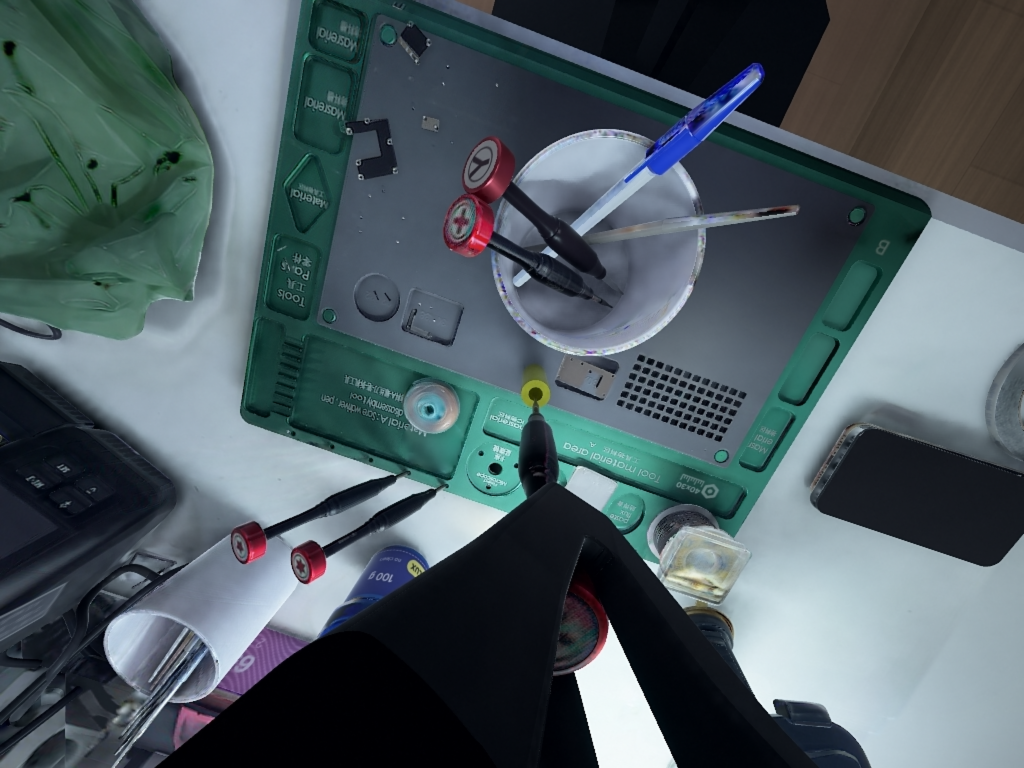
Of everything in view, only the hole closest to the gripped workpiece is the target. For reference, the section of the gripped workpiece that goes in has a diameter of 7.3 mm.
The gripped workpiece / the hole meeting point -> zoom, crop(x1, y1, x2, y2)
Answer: crop(470, 360, 570, 460)
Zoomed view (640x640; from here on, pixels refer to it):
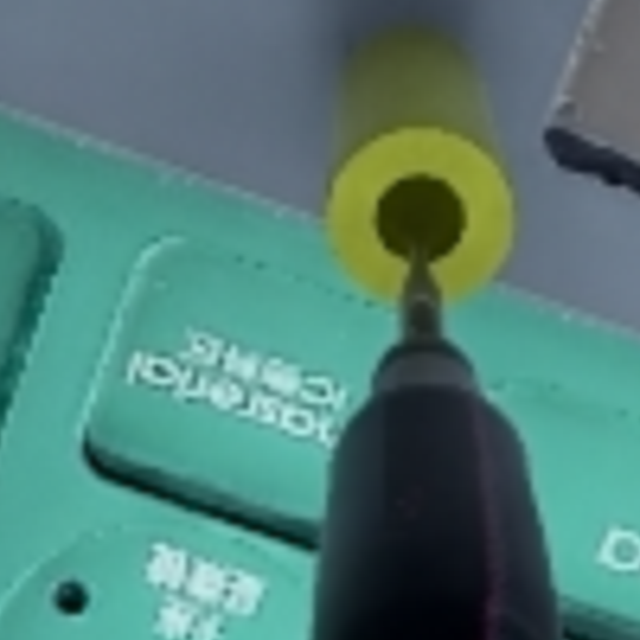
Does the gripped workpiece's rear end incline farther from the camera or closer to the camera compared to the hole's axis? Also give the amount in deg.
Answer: closer, 0.7°
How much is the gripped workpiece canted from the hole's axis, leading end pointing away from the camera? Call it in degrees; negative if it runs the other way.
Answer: 0.7
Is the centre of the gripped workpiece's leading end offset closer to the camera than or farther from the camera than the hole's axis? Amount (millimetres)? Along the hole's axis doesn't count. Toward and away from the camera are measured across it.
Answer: farther, 2 mm
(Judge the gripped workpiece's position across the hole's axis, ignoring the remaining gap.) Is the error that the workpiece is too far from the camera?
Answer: Yes
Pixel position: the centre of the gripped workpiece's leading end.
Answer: (418, 248)
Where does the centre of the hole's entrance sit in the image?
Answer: (420, 219)
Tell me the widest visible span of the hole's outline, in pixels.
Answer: 92 px
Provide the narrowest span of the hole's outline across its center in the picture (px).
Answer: 88 px
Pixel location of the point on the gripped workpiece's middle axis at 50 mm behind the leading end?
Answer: (428, 463)
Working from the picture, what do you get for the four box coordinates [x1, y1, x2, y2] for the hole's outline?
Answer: [374, 174, 466, 263]
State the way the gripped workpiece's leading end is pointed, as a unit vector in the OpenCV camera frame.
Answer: [0.06, -0.22, 0.97]
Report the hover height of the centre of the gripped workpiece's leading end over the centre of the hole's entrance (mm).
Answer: 3 mm
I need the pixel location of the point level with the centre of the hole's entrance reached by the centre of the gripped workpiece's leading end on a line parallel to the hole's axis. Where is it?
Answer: (417, 238)
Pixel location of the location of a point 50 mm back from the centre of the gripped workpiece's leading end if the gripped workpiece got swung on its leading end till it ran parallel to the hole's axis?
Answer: (434, 472)
